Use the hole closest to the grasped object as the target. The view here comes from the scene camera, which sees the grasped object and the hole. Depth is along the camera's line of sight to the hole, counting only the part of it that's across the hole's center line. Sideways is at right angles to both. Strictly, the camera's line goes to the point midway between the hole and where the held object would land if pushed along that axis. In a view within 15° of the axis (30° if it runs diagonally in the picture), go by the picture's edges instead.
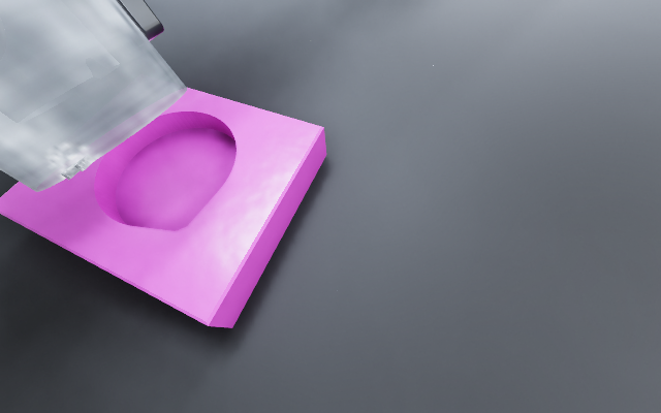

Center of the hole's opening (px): (167, 165)
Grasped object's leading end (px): (115, 135)
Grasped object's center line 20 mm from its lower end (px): (53, 80)
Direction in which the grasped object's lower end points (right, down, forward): [0.41, 0.66, 0.64]
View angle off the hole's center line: 49 deg
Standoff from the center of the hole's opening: 22 mm
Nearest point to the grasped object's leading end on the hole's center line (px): (129, 129)
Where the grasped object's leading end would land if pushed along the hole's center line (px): (156, 171)

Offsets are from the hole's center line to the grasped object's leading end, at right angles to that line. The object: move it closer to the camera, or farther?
Closer

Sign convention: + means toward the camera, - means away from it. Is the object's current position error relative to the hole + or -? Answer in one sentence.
The error is -.

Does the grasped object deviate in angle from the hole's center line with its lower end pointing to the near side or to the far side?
Near side

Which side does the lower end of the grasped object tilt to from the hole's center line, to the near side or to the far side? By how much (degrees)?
Near side, 28 deg
